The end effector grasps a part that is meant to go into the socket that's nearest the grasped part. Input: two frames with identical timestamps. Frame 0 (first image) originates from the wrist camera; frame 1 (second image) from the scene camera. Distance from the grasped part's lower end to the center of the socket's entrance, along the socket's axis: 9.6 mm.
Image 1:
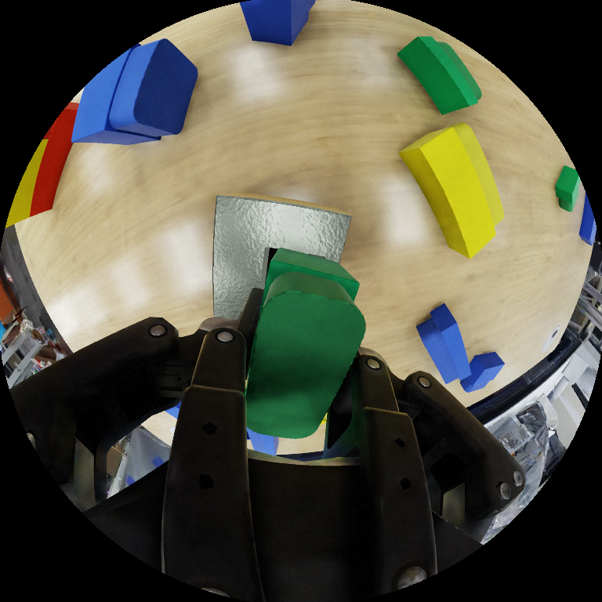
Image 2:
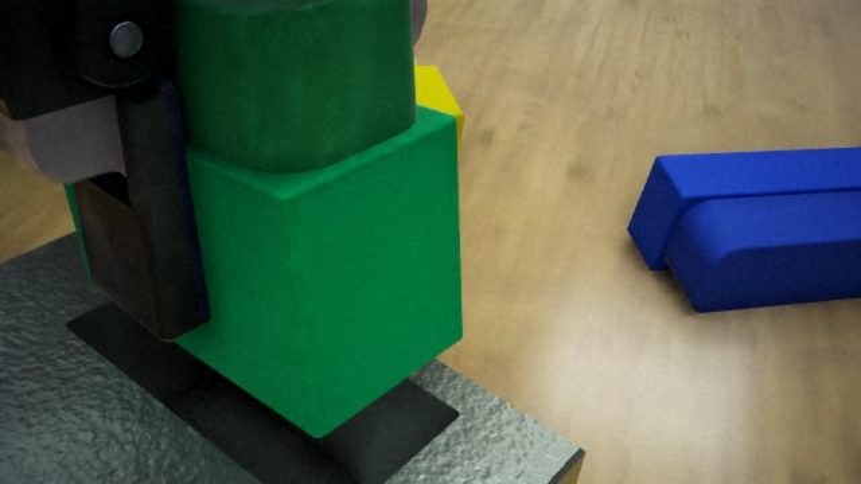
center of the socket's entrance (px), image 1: (286, 304)
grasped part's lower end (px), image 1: (294, 310)
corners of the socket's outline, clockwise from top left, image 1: (264, 246), (326, 256), (303, 347), (255, 341)
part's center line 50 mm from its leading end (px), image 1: (294, 370)
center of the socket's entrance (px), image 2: (257, 368)
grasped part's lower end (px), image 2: (265, 309)
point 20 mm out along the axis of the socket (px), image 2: (256, 276)
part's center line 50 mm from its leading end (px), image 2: (218, 20)
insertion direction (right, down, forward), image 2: [-0.10, 0.82, 0.57]
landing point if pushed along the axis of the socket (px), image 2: (266, 350)
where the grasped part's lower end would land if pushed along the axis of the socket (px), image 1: (293, 301)
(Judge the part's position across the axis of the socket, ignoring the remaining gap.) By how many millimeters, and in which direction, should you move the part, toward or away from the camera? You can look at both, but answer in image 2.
4.4 mm toward the camera
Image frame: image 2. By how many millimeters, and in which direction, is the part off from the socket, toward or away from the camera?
4.4 mm away from the camera
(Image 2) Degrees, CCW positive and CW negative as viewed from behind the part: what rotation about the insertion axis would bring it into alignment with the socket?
4°
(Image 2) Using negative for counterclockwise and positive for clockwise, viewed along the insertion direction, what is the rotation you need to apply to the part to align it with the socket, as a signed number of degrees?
-4°
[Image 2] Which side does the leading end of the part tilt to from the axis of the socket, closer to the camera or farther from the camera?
closer
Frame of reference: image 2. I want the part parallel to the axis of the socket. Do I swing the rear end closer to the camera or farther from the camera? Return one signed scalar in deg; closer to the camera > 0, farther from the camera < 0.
6
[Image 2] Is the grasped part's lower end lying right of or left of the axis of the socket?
right
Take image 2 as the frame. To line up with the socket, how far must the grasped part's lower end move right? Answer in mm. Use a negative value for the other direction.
-1.5
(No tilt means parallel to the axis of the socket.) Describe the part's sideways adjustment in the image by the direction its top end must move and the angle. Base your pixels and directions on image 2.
Right, 7°
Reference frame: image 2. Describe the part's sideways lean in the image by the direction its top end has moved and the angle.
Left, 7°
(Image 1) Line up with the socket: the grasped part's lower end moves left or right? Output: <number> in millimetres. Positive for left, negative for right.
4.4
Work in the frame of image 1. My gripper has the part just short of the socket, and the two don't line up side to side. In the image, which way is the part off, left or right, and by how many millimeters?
Right, 4.4 mm
